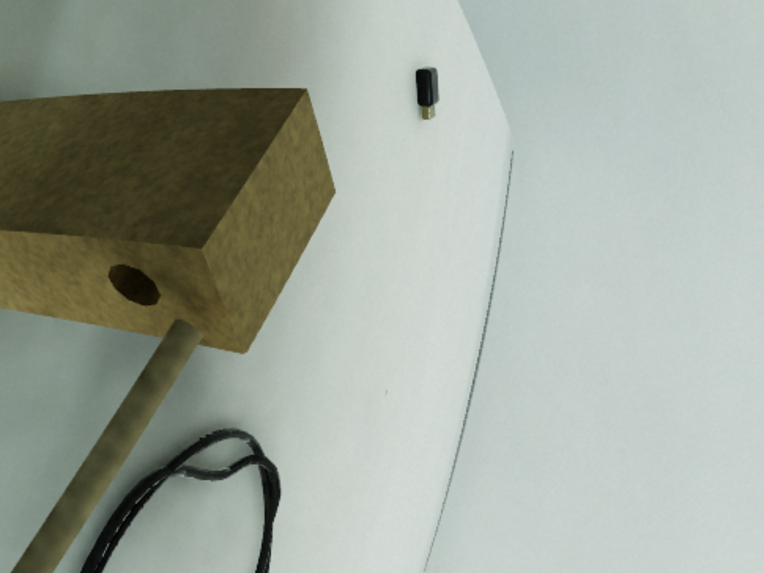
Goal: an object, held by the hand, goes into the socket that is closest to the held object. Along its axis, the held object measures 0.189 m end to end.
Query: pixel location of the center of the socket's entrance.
[133, 285]

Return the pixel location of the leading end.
[188, 328]

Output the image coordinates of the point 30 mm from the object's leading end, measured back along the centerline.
[64, 523]

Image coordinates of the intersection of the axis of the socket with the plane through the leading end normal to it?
[121, 303]

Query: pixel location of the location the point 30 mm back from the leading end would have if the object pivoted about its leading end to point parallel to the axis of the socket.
[67, 515]

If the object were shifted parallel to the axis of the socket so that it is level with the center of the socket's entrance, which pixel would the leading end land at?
[201, 309]

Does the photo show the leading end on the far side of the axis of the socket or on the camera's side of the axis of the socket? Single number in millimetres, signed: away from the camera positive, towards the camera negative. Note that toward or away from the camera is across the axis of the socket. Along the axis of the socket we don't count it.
-4.5

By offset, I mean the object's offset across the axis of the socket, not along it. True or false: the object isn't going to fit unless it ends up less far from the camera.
False

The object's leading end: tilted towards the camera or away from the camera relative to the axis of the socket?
Towards

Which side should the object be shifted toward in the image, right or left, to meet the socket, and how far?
Left, 9.3 mm
